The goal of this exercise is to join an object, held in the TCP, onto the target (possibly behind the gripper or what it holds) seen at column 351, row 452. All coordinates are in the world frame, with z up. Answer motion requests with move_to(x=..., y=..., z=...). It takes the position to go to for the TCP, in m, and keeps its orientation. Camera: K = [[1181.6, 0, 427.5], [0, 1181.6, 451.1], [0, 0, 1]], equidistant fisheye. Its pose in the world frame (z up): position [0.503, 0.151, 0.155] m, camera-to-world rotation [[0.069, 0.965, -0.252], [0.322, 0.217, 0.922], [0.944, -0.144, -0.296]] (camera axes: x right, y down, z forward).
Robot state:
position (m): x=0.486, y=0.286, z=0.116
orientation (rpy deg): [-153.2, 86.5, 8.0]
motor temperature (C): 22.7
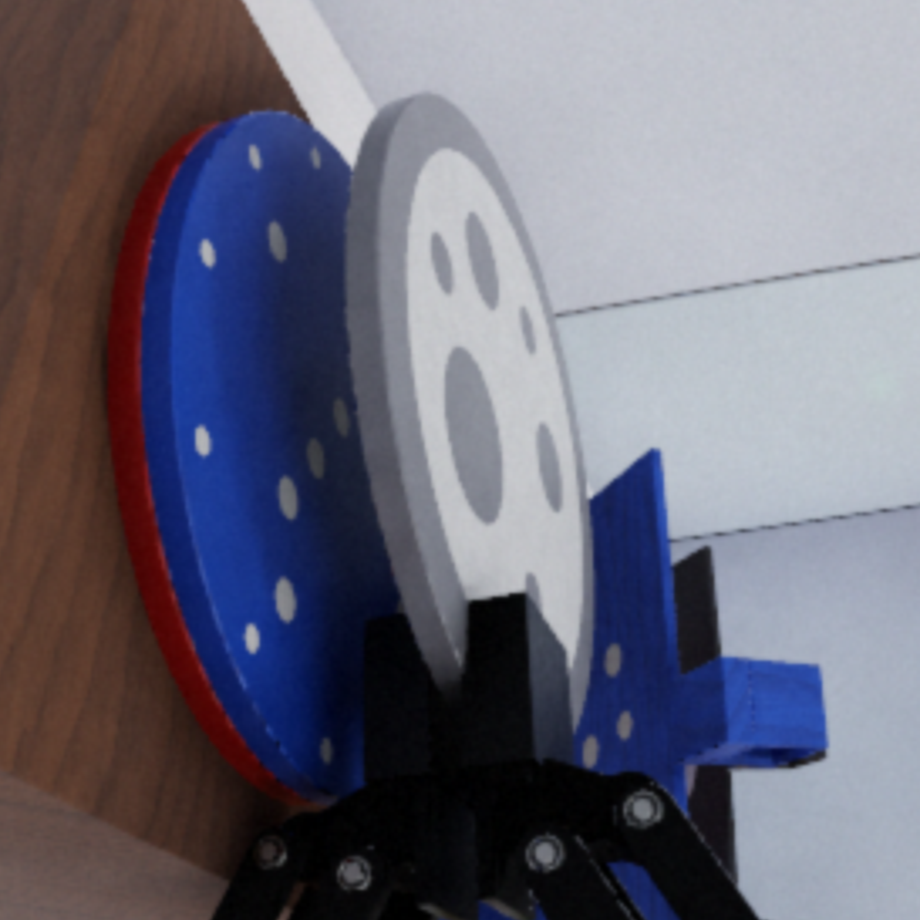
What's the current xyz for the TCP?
x=0.486, y=0.286, z=0.116
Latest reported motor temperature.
22.7 C
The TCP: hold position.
move_to(x=0.486, y=0.286, z=0.116)
